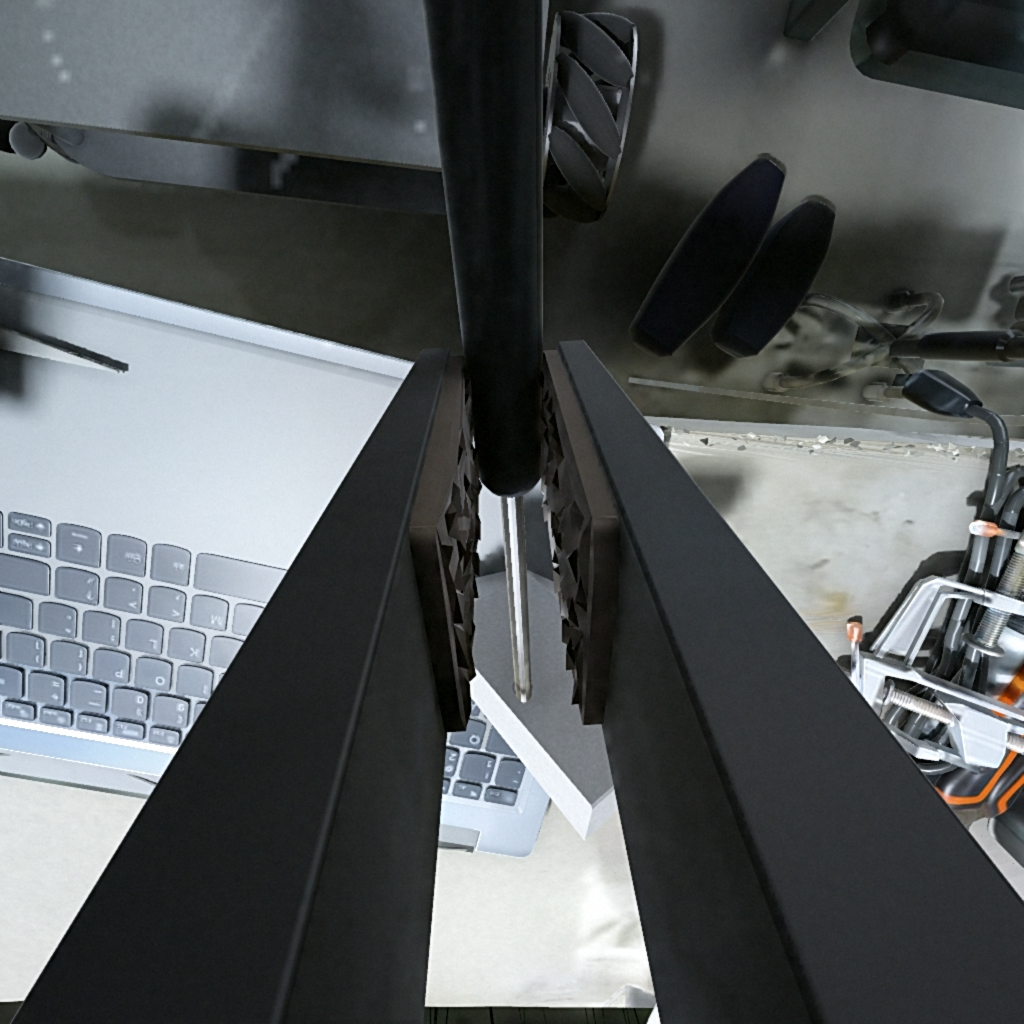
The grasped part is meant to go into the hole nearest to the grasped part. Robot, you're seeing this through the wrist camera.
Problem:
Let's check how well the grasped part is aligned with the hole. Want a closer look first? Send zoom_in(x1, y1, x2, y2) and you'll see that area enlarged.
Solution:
zoom_in(460, 600, 650, 790)
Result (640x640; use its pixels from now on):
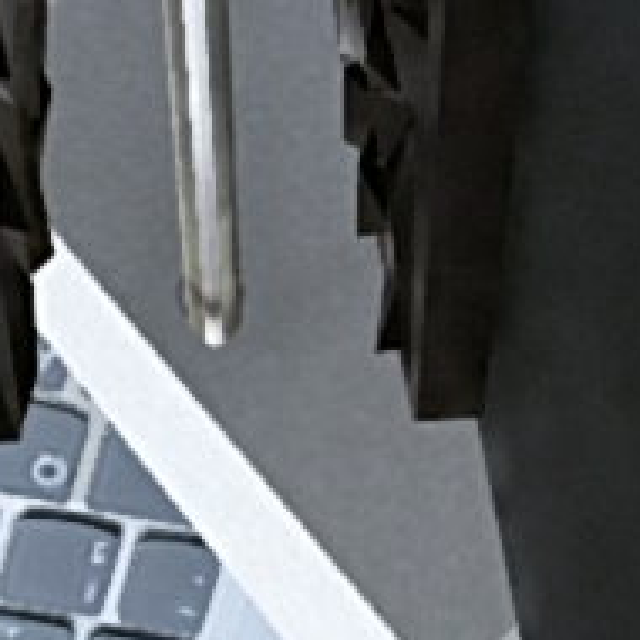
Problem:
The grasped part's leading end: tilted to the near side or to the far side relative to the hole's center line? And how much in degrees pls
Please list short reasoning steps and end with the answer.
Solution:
Leading end at [217, 350]
30 mm back along its center line: [203, 117]
If it were straight, that would be at [235, 89]
The difference has a component of 29.0 px to the near side
At about 11.28 px/mm, that's 29.0 / 11.28 = 2.6 mm
Its rear end leans asin(2.6 / 30) = 5° that way, so its leading end points to the far side
Answer: 5° to the far side
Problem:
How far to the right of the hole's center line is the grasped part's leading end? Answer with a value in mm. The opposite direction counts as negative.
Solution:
0.9
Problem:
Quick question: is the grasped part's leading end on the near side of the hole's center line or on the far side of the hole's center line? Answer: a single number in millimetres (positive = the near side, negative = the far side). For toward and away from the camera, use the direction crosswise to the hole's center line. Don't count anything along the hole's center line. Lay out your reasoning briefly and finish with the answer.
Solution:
Leading end at [217, 350], hole at [210, 296]
Gap along the axis ≈ 4.1 mm
Pushed straight in, it lands at [215, 381]
Its miss has a component of 83.6 px to the near side
Scale that way ≈ 10.72 px/mm
Offset = 83.6 / 10.72 = 7.8 mm
Answer: 7.8
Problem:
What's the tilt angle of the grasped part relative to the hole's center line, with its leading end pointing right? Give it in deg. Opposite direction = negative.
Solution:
4
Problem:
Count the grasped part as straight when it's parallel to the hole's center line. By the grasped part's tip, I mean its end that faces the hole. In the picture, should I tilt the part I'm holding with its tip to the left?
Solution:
Yes
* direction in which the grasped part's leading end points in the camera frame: [0.05, 0.76, 0.64]
